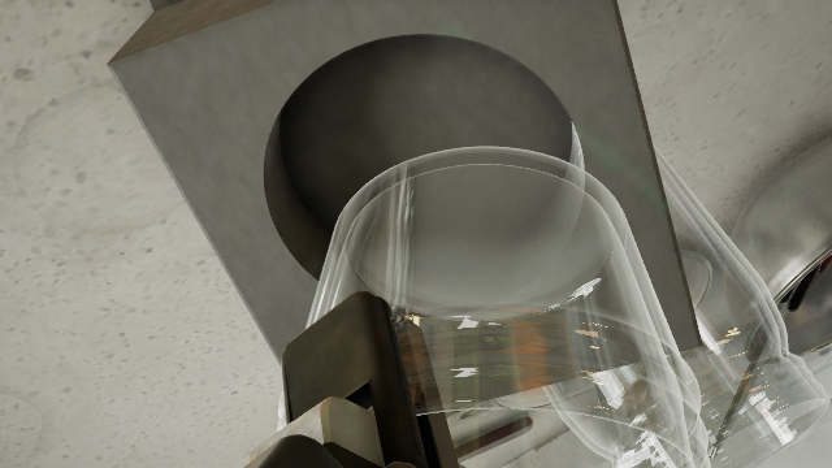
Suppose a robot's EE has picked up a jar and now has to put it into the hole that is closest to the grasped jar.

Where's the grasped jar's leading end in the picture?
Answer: (478, 238)
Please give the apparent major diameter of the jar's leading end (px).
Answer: 281 px
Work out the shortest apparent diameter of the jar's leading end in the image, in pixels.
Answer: 172 px
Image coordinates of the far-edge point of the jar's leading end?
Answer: (475, 313)
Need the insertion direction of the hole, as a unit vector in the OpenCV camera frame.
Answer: [0.03, -0.53, 0.85]
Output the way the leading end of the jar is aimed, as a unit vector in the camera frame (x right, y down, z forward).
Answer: [0.00, -0.79, 0.61]
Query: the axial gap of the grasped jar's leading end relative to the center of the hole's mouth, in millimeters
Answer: 14.7 mm
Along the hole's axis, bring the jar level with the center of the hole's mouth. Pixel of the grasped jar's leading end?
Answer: (476, 206)
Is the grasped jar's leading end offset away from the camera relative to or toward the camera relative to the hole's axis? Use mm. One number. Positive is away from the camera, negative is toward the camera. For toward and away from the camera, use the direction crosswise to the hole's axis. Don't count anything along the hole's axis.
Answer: 5.2
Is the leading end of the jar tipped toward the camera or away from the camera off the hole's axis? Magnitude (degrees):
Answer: toward, 20°
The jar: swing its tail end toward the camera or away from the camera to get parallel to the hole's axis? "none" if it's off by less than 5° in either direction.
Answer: toward
